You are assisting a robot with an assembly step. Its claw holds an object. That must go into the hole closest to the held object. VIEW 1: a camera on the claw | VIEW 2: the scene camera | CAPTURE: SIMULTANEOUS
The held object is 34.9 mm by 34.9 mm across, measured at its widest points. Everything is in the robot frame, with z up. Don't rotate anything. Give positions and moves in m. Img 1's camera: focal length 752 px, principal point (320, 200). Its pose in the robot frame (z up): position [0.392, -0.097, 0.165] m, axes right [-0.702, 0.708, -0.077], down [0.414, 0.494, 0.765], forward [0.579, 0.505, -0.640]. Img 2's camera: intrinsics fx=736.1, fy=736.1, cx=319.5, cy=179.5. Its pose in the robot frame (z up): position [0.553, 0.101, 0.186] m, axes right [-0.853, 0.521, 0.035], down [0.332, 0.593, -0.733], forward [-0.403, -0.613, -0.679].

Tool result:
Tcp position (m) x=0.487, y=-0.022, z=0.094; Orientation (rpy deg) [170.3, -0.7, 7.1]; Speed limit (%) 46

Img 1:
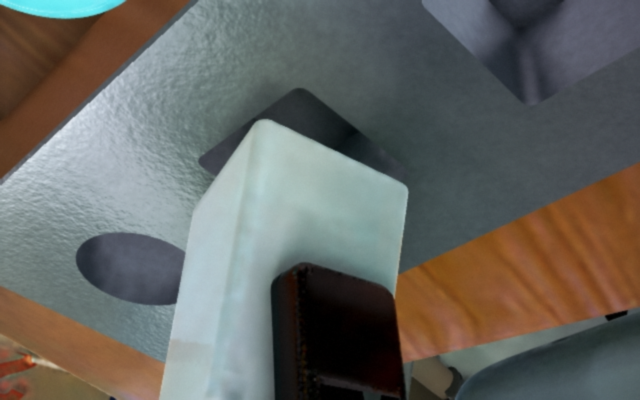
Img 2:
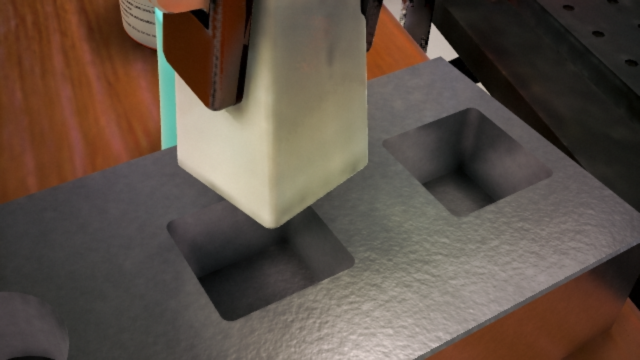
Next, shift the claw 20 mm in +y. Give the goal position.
x=0.487, y=-0.002, z=0.094
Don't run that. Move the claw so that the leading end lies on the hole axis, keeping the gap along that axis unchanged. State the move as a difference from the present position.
x=0.008, y=0.007, z=0.000
